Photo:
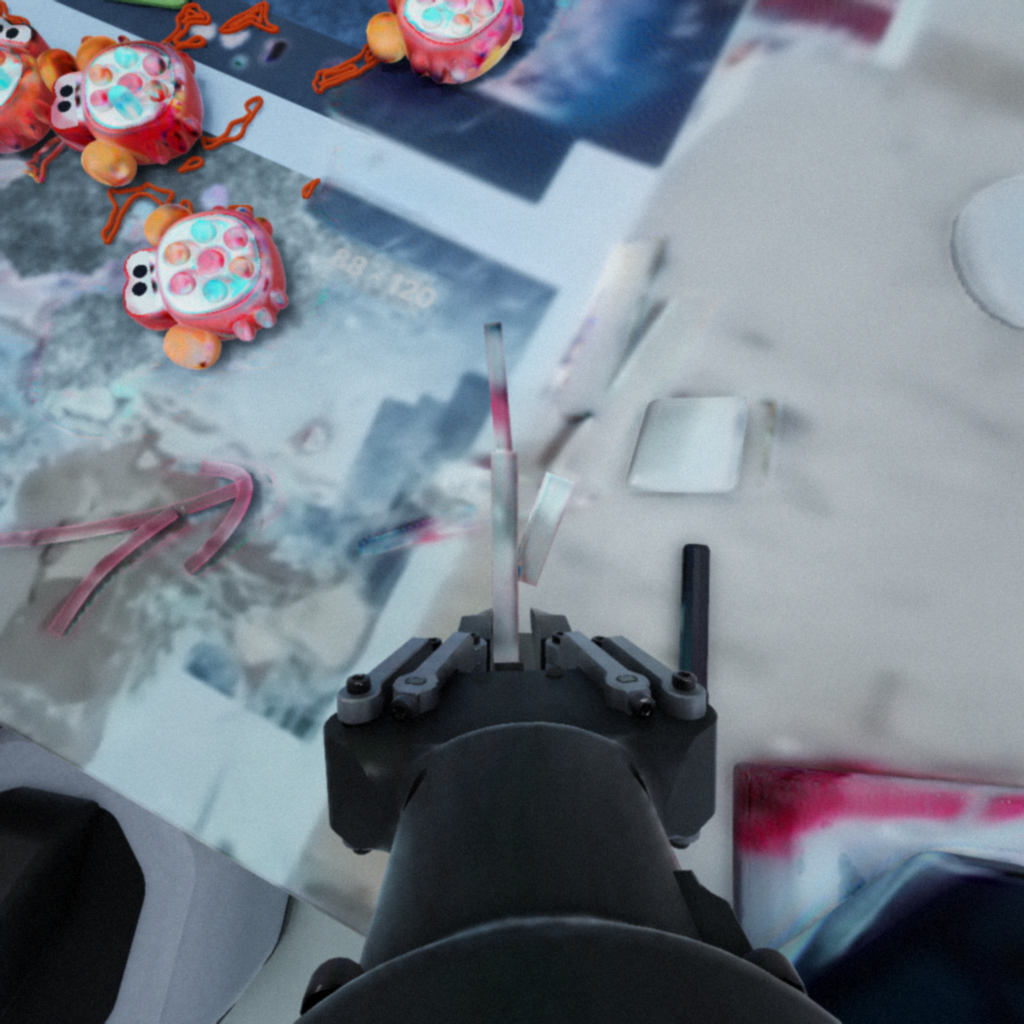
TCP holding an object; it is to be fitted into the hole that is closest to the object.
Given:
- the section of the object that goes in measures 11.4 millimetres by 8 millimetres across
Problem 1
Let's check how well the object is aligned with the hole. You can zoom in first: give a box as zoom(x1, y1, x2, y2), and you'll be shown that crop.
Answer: zoom(390, 560, 540, 710)
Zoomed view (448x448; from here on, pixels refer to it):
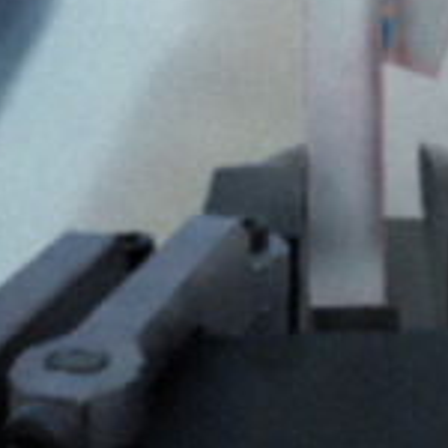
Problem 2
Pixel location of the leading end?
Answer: [345, 294]
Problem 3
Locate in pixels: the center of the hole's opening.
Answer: [356, 325]
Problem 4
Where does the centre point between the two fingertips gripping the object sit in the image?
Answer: [363, 158]
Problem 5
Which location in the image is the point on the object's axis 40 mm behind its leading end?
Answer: [338, 38]
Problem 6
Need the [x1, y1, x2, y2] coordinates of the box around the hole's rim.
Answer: [312, 306, 402, 344]
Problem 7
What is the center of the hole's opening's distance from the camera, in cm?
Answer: 23.0 cm
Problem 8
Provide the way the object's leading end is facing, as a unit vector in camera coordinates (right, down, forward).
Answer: [0.02, 0.98, 0.18]
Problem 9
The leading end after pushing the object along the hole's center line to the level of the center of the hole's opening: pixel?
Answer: [344, 326]
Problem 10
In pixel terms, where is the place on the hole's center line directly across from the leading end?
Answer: [358, 292]
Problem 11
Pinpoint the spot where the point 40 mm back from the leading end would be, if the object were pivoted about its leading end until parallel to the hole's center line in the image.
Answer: [357, 45]
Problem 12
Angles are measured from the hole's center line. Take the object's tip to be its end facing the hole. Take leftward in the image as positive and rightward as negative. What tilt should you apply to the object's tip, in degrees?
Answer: 4.1°
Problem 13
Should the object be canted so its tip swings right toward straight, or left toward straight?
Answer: Left
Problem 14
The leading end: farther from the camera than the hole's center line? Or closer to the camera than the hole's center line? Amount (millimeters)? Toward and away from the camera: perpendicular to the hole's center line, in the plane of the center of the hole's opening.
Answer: Closer, 0.5 mm
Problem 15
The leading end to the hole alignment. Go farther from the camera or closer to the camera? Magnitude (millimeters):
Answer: Farther, 0.5 mm
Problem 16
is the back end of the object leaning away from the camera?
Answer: yes
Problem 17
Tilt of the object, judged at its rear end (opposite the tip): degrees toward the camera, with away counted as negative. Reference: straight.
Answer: -3.9°
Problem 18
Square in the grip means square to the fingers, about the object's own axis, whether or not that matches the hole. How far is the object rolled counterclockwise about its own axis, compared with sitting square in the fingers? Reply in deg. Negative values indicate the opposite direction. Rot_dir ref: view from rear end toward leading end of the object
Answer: 2.6
